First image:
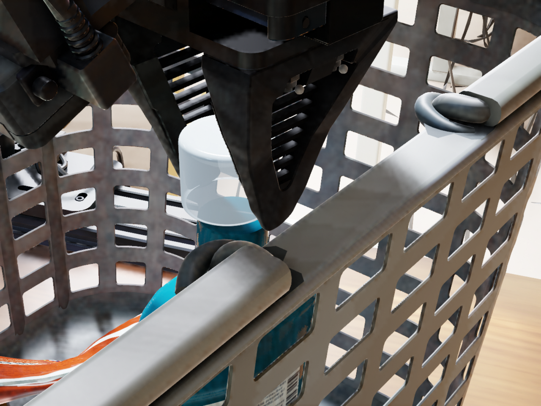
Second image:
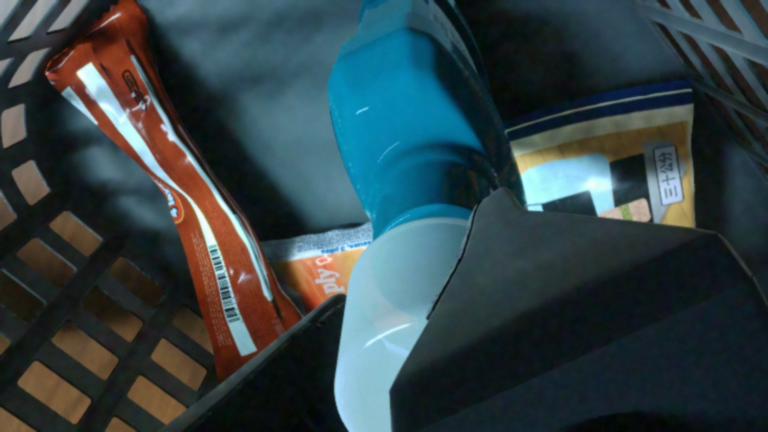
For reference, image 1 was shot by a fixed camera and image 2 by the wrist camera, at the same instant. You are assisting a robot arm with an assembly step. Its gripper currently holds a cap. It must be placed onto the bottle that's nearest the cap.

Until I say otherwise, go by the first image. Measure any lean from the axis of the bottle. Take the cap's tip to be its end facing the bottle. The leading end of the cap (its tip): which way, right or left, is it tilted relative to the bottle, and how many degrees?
Right, 2°
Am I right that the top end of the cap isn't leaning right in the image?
Yes
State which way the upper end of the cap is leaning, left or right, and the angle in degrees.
Left, 2 degrees
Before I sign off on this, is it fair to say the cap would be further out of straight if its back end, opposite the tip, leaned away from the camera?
No
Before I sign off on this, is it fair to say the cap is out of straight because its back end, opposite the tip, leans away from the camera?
No
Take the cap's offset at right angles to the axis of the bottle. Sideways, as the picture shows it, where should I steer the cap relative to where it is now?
Further right
